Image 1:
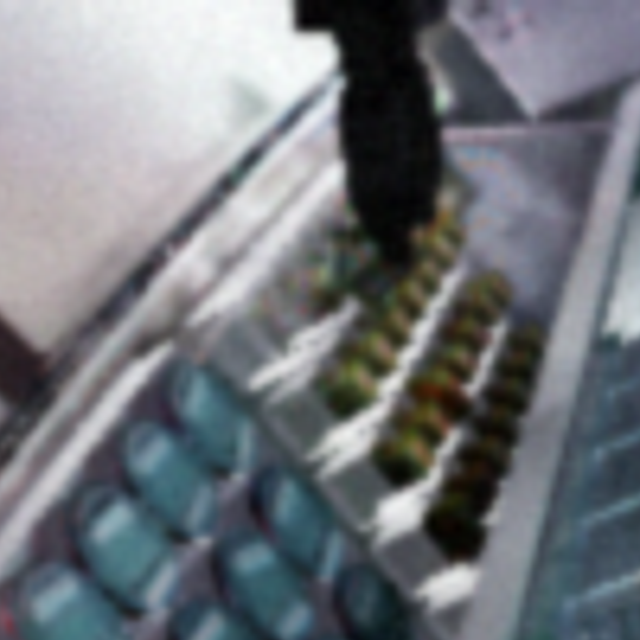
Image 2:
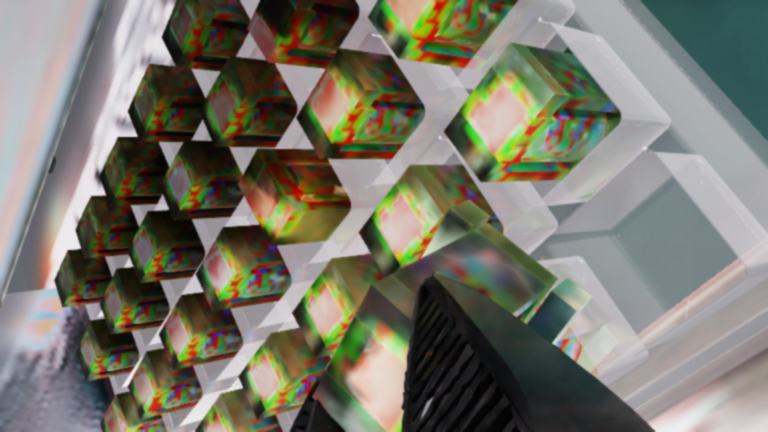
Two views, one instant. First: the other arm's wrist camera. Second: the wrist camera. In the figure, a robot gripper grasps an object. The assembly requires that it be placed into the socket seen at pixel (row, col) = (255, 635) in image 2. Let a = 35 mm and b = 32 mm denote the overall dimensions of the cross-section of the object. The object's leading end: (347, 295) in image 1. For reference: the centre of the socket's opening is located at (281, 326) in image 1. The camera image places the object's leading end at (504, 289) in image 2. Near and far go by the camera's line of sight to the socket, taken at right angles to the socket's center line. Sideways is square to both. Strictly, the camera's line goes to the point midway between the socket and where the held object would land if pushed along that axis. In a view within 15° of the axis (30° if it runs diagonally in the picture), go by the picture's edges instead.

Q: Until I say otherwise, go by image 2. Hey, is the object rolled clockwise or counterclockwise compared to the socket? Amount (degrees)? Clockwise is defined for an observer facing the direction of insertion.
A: Counterclockwise, 12°
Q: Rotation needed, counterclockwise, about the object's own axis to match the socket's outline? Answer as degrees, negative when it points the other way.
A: -12
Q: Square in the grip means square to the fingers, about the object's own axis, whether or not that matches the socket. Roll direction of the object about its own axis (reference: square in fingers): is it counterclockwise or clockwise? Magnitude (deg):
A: Counterclockwise, 14°
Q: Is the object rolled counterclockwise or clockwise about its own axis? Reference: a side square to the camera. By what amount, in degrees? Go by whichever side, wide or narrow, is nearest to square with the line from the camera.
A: Counterclockwise, 17°
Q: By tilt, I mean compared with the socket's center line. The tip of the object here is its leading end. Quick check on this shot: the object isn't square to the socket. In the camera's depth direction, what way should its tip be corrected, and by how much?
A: Toward the camera, 7°
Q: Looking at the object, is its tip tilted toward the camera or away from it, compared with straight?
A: away
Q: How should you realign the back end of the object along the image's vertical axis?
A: Tilt it up
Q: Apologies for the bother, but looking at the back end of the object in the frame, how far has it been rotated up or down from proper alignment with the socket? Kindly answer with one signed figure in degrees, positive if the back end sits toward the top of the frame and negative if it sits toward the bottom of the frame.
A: -13°
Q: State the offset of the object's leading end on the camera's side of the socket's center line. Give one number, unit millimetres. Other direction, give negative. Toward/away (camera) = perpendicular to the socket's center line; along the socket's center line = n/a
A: -18.1
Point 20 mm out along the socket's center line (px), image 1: (313, 308)
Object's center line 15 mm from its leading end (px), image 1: (365, 277)
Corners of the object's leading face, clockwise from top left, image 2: (480, 209), (585, 293), (528, 368), (434, 286)
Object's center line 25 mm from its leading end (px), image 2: (451, 327)
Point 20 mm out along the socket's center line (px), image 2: (593, 262)
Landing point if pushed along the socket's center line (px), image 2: (576, 275)
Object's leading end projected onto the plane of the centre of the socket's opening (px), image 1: (296, 323)
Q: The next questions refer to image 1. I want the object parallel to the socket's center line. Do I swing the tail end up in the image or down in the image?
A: Down
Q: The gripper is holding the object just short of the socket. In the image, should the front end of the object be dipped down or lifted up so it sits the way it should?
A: up
